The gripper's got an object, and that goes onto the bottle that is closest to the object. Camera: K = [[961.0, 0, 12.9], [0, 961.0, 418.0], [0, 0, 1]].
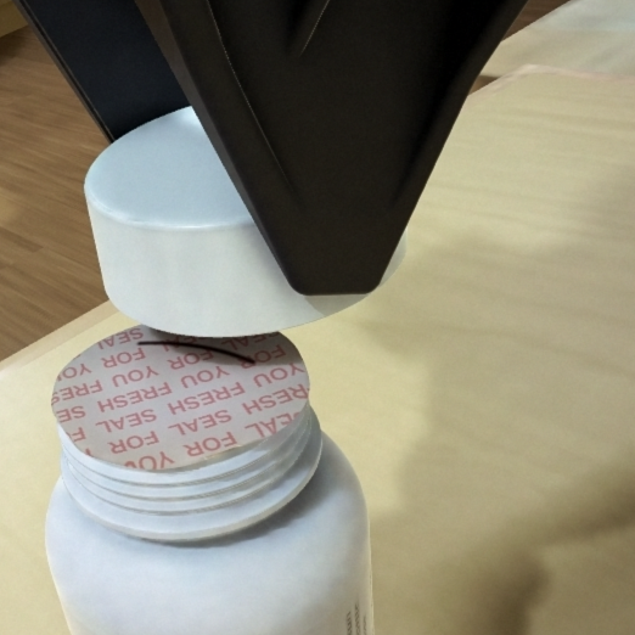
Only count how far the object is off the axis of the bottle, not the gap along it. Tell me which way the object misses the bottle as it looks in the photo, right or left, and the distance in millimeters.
Right, 13.5 millimeters
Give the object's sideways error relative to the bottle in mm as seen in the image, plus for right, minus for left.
+13.5 mm
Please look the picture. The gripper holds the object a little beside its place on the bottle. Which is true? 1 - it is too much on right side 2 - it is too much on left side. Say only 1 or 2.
1
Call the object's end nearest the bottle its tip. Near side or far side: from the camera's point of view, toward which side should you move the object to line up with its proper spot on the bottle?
Near side
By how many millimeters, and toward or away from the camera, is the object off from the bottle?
18.8 mm away from the camera.
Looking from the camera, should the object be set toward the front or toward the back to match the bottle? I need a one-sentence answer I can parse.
It should be set toward the front.
